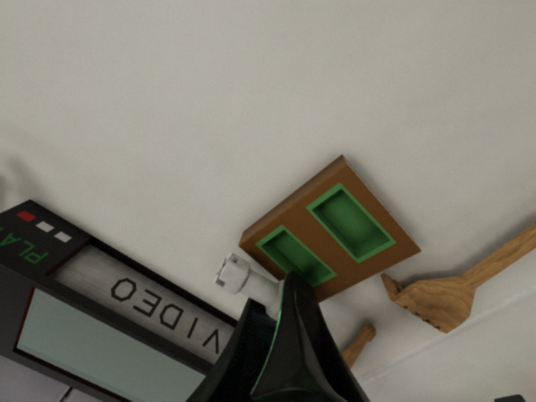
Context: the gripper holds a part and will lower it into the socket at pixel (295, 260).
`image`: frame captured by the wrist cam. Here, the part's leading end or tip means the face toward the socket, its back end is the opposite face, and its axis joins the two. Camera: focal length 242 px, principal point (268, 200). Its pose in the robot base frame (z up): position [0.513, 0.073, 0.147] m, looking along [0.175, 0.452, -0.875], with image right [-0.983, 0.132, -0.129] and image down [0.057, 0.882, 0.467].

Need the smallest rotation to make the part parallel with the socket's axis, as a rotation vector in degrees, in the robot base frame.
[1, 0, 0]

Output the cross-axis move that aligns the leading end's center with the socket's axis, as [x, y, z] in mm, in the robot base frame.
[-23.5, 1.6, 0.0]

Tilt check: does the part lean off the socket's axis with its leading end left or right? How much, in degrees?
left, 1°

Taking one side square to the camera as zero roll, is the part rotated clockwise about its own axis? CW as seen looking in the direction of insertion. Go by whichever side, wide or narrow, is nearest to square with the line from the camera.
yes

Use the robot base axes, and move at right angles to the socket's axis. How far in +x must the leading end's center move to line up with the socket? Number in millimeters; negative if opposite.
-23.5

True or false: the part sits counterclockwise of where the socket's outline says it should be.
True.

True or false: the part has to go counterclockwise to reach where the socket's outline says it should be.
False.

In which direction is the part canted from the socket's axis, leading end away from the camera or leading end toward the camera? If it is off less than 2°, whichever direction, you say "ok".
ok

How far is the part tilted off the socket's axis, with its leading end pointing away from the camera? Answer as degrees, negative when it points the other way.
0

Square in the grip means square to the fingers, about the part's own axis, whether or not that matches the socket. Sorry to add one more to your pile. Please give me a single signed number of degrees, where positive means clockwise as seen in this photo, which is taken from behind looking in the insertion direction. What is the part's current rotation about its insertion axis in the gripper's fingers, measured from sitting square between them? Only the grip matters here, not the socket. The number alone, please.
-15

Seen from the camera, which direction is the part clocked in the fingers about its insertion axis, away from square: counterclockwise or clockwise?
counterclockwise

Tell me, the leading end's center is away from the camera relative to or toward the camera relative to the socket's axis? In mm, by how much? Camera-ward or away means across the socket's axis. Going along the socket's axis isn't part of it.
away, 3.4 mm

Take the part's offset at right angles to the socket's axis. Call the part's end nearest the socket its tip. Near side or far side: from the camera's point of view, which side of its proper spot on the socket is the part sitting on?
Far side

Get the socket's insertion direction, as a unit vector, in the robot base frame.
[0.00, 0.00, -1.00]

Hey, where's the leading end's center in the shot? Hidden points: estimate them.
(258, 272)

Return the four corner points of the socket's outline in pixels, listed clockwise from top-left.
(259, 247), (285, 228), (331, 272), (305, 287)

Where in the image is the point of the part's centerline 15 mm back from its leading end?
(253, 291)

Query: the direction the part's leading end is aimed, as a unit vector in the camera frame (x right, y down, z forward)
[0.12, -0.48, 0.87]

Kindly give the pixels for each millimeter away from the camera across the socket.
1.2

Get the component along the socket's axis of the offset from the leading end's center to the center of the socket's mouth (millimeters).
12.5 mm

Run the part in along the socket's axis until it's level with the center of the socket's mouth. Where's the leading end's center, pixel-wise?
(261, 258)

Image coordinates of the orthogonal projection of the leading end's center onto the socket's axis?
(295, 273)
